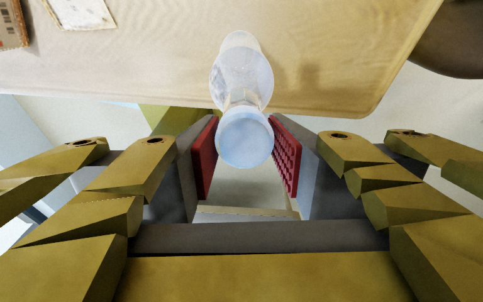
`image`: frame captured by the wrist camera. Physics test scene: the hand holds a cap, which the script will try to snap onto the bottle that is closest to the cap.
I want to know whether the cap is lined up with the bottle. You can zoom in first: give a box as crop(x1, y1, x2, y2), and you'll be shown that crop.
crop(170, 50, 290, 170)
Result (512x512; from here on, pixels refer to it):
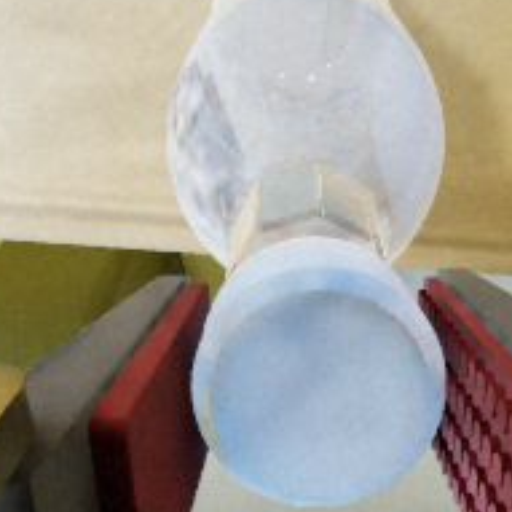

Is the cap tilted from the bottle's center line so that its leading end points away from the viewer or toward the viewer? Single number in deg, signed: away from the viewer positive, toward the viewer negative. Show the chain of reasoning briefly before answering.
If it were straight, the cap would be seen about 33° from end-on
It's seen about 16° from end-on
Its rear end leans 33 - 16 = 17° toward the viewer, so its leading end points away from the viewer
Answer: 17

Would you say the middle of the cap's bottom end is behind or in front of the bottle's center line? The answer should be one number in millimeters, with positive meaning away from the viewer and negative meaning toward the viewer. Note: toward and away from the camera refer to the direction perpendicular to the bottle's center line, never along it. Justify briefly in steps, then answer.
Leading end at (313, 346), bottle at (310, 288)
Gap along the axis ≈ 11.3 mm
Pushed straight on, it lands at (312, 307)
Its miss has a component of 18.7 px away from the viewer
Scale that way ≈ 5.58 px/mm
Offset = 18.7 / 5.58 = 3.4 mm
Answer: 3.4

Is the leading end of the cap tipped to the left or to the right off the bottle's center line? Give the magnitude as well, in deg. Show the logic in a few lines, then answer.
Leading end at (313, 346)
20 mm back along its center line: (319, 392)
If it were straight, that would be at (315, 434)
The difference has a component of 4.3 px to the right
At about 8.03 px/mm, that's 4.3 / 8.03 = 0.5 mm
Its rear end leans asin(0.5 / 20) = 1° that way, so its leading end points to the left
Answer: Left, 1 deg

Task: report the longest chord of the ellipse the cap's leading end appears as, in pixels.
216 px

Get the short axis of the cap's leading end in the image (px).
207 px

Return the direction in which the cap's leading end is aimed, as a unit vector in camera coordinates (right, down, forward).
[-0.02, -0.39, 0.92]

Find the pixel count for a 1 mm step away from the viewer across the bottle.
5.7
